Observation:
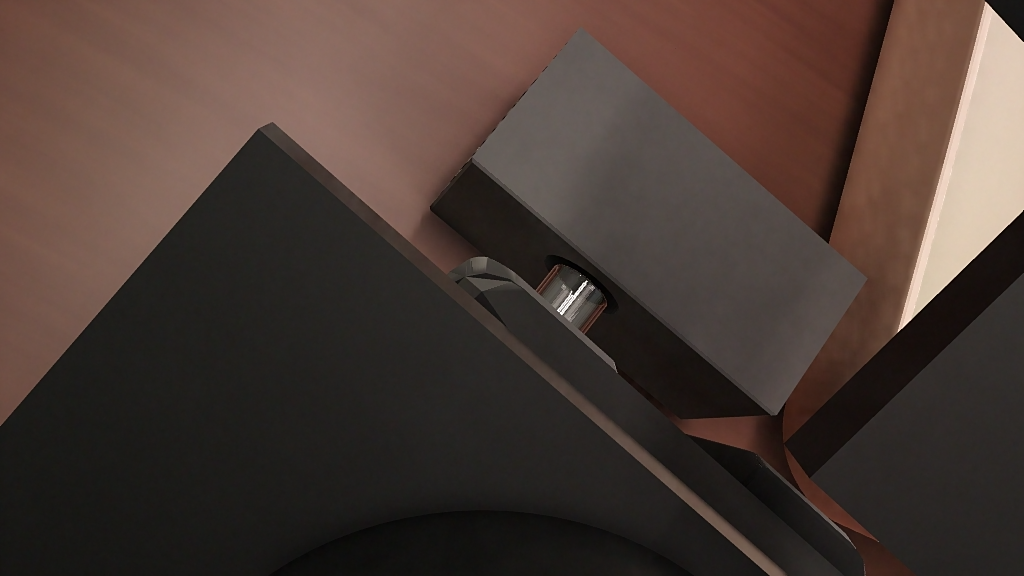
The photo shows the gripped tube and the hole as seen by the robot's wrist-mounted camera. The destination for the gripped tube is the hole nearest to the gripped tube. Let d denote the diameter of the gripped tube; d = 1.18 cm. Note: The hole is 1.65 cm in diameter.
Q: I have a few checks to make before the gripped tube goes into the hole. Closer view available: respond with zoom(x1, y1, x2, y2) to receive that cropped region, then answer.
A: zoom(490, 200, 640, 350)
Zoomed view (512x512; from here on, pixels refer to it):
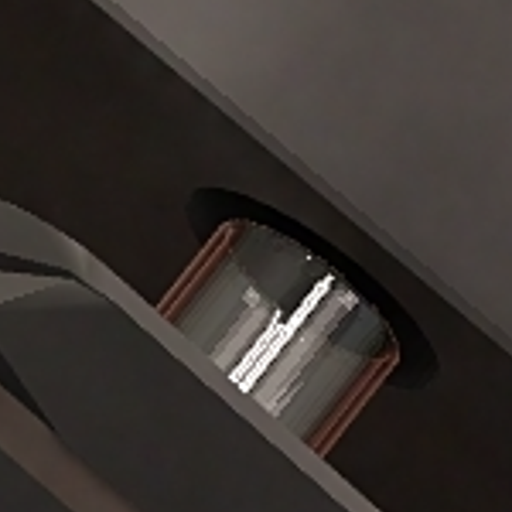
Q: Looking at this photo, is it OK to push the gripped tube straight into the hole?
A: Yes. It's lined up and straight, so push it straight in.
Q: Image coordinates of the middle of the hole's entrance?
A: (310, 289)
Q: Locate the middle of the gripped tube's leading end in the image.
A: (310, 292)
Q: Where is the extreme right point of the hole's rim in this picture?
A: (435, 384)
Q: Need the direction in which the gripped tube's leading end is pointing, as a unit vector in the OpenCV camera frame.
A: [0.61, -0.75, 0.26]
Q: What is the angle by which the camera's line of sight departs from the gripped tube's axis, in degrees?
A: 73
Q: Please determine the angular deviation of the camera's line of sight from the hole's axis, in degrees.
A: 72
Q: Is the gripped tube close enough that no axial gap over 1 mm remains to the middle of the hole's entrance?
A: Yes
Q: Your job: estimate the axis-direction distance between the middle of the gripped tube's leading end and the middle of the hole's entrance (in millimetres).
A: 0.2
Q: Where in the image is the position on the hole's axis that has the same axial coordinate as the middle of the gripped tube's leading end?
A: (308, 292)
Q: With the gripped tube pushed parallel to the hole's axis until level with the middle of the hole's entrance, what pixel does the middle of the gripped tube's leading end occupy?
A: (312, 289)
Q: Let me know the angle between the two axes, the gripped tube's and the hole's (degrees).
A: 1
